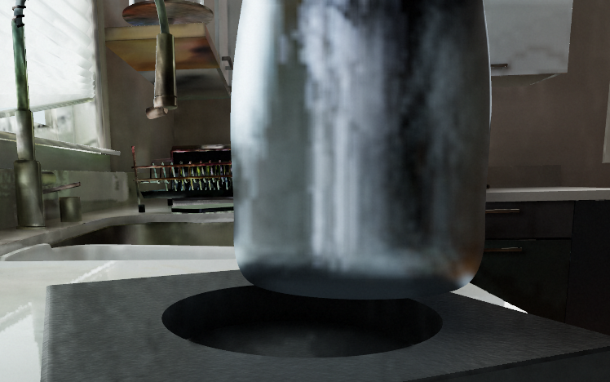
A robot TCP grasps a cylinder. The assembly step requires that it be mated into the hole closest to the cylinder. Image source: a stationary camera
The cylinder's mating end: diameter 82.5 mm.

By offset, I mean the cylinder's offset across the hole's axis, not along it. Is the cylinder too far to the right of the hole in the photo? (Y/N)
Y
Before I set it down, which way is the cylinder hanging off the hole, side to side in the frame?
Right
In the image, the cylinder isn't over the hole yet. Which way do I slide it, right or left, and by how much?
Left, 17.7 mm
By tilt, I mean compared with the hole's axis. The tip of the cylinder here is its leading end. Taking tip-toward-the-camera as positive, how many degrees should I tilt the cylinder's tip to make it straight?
-2 degrees
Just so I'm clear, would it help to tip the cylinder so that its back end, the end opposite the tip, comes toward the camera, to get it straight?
Yes
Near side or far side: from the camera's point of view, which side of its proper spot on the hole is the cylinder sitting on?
Far side
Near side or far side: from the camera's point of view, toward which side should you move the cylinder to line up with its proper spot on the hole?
Near side
